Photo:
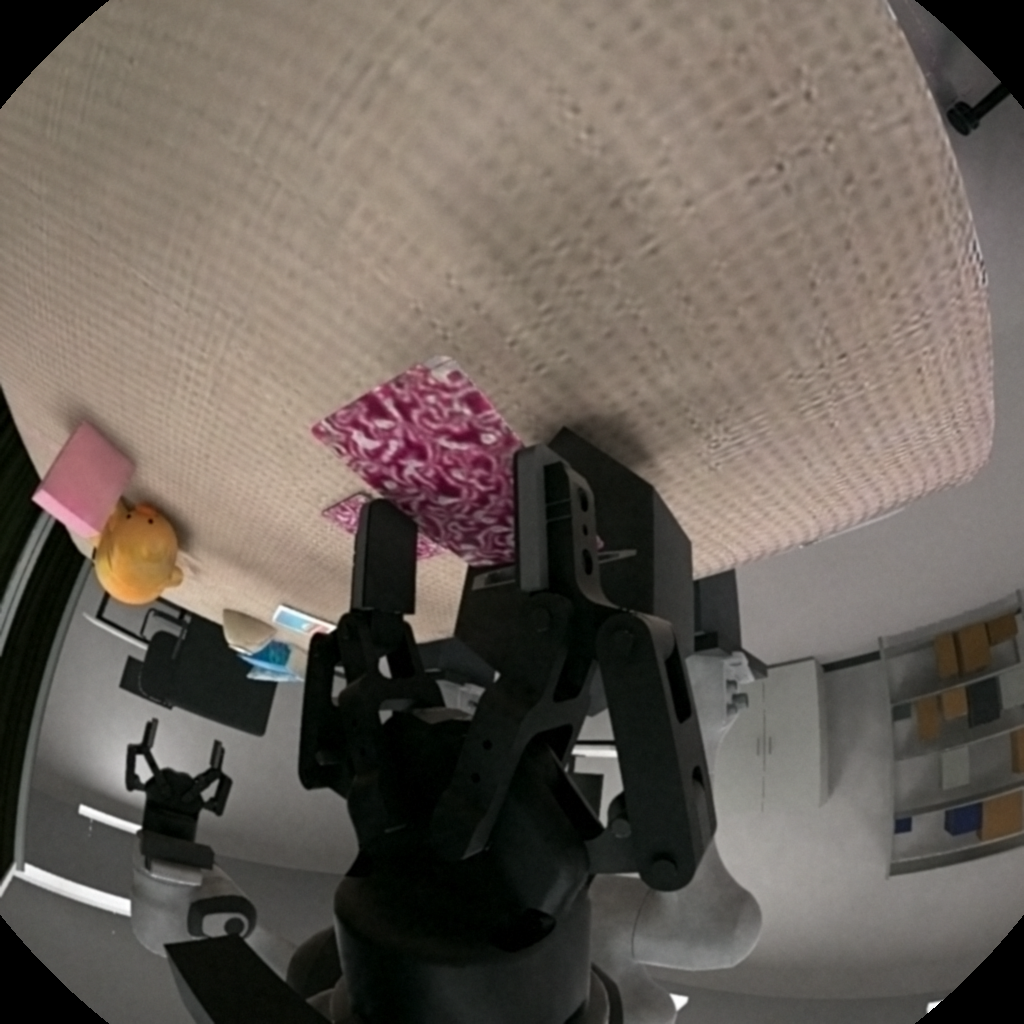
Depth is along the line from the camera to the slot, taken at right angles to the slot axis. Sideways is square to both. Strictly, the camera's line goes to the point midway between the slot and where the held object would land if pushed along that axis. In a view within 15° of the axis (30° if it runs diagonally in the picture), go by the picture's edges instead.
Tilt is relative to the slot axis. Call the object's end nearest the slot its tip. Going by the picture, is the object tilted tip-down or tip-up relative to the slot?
tip-down
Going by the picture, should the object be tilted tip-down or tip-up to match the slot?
tip-up
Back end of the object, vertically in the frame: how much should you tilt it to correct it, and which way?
5°, down
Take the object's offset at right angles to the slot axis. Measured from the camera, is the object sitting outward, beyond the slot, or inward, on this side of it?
Inward
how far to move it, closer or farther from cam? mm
farther, 3.7 mm
